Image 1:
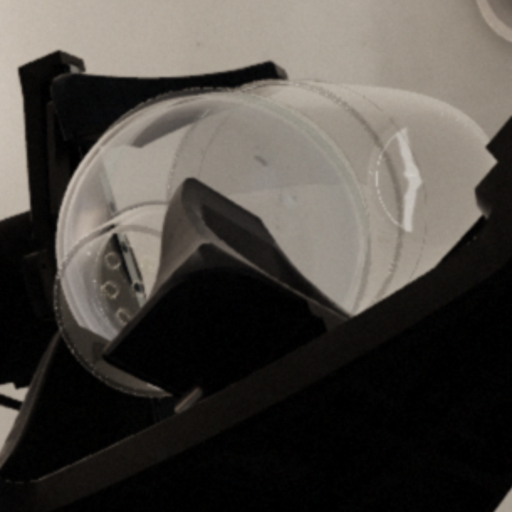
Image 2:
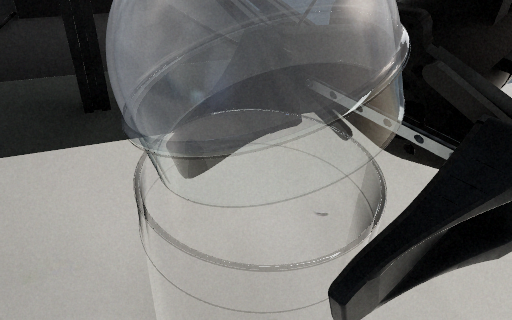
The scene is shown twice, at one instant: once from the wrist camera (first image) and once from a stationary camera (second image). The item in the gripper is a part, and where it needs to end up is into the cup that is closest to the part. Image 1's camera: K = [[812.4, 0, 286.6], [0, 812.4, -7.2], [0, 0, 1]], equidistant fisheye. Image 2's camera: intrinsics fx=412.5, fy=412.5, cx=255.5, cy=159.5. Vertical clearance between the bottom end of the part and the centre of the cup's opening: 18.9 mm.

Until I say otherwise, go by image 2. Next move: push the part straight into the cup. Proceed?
No. Swing the part's rear end 19° to the right, pivoting on its leading end. Move the part 2.9 mm to the left and 3.0 mm toward the viewer. Then guide it straight in.
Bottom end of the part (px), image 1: x=231, y=226
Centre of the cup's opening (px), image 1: x=275, y=215
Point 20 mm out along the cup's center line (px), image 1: x=240, y=222
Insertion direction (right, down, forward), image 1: [0.49, 0.13, 0.86]
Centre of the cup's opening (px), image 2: x=260, y=170
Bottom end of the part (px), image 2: x=273, y=119
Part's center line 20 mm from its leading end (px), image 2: x=256, y=64
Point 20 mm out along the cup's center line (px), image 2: x=264, y=121
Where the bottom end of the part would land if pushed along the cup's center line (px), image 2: x=269, y=165
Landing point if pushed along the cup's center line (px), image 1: x=264, y=219
